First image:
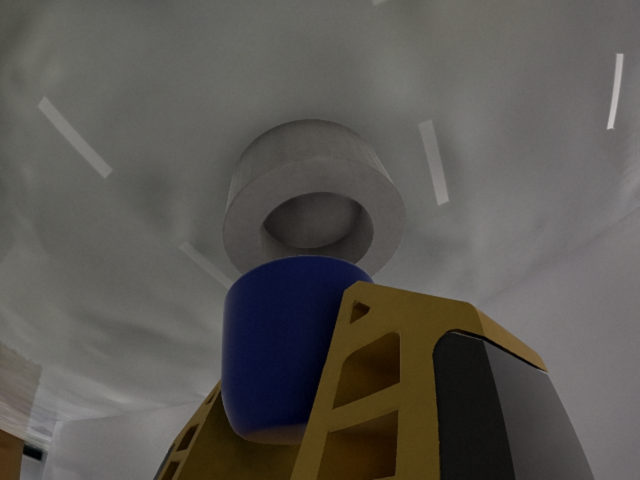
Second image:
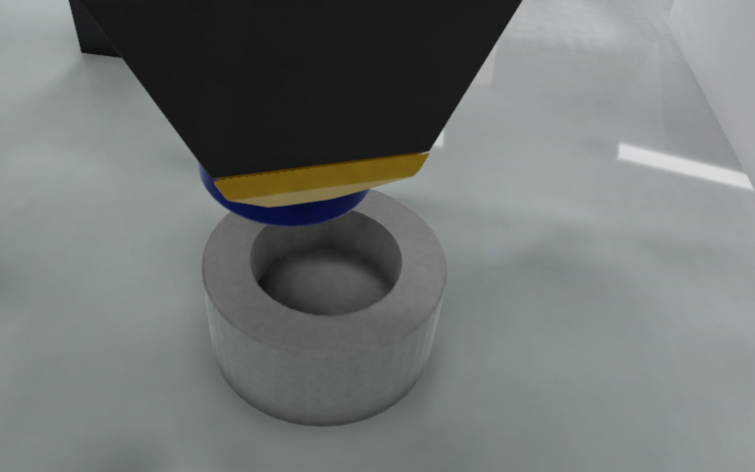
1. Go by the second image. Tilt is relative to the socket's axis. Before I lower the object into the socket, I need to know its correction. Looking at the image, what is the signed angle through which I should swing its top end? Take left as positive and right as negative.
3°
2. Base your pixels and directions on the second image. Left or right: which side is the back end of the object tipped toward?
Right
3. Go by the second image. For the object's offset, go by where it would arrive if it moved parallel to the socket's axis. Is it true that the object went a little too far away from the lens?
No
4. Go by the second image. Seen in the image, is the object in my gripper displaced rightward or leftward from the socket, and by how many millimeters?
Leftward, 11.0 mm
